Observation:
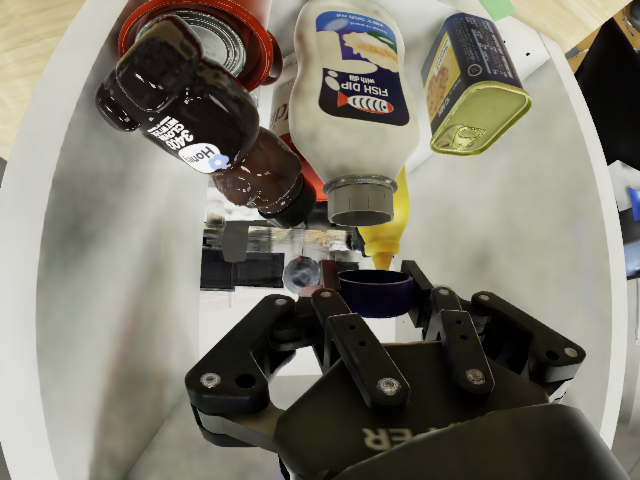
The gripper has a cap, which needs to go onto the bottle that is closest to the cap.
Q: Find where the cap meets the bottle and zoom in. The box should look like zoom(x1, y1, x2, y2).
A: zoom(290, 170, 460, 340)
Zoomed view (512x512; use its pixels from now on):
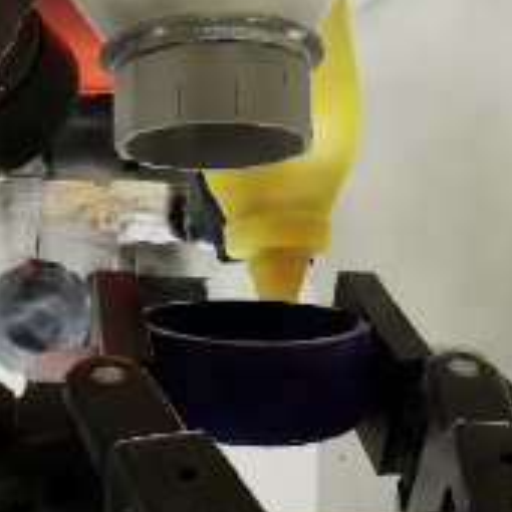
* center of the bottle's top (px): (214, 148)
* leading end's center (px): (251, 316)
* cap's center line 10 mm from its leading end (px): (248, 373)
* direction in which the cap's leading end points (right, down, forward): [0.02, -1.00, -0.08]
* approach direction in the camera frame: [0.01, -0.98, 0.19]
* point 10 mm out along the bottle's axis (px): (215, 204)
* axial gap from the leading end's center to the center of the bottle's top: 29.4 mm
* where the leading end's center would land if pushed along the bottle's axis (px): (247, 147)
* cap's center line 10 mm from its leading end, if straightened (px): (251, 375)
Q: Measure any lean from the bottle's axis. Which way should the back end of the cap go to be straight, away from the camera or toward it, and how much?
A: Toward the camera, 15 degrees.
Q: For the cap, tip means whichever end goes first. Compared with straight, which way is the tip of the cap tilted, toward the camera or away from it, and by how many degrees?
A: Toward the camera, 15°
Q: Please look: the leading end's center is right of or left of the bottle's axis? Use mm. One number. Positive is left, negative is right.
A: -5.9
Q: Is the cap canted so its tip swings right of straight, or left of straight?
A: Right
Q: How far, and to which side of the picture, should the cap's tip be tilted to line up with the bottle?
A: 3° to the left
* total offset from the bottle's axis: 5.9 mm
